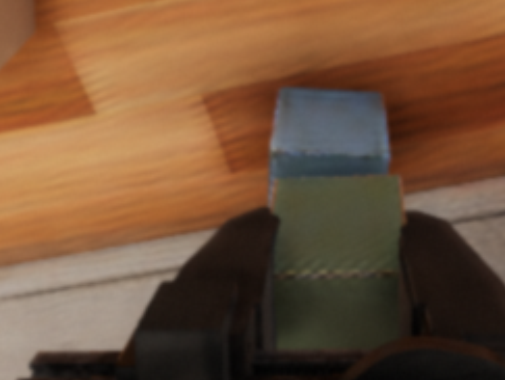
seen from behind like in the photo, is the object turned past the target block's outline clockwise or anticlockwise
anticlockwise

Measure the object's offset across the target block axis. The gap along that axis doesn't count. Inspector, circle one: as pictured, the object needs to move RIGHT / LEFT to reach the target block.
Left

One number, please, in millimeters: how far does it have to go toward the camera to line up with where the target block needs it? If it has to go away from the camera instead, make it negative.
+2.1 mm
